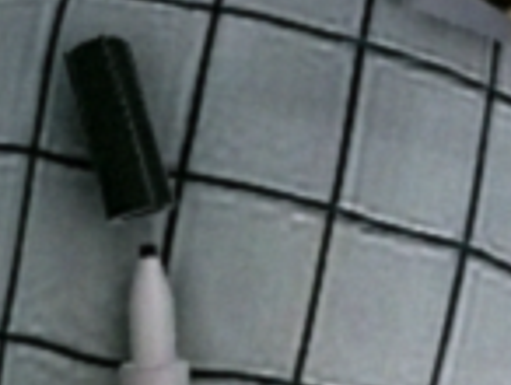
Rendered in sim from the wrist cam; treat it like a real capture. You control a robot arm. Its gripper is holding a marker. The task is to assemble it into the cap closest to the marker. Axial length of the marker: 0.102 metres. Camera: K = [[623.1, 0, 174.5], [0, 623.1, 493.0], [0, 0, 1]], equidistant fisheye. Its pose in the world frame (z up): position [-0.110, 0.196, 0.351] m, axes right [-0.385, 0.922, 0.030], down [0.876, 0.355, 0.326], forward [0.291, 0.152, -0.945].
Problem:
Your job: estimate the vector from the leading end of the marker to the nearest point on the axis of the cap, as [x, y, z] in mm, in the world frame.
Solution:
[-0.3, 0.4, 0.2]
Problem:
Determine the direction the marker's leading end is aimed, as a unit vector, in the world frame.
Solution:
[-0.90, -0.43, 0.01]
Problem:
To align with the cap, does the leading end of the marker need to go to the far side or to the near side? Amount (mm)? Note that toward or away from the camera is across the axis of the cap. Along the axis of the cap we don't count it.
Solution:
Unclear from this view: somewhere between 17 mm to the near side and 11 mm to the far side. A closer look or another angle would help.
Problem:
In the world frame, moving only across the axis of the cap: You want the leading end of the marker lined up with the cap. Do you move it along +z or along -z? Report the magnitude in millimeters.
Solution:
Hard to tell from this view: probably between 5 mm -z and 23 mm +z. I'd look again from closer, or from another side.
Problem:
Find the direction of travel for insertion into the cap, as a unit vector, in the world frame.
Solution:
[-0.80, -0.60, 0.00]
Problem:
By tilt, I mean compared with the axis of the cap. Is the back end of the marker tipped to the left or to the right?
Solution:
left
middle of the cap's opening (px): x=141, y=214
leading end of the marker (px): x=147, y=244
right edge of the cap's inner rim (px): x=164, y=208
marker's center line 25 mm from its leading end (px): x=153, y=353
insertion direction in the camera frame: [-0.25, -0.91, -0.32]
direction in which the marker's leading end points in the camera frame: [-0.05, -0.94, -0.34]
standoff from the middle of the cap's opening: 7 mm
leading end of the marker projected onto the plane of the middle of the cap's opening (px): x=139, y=214
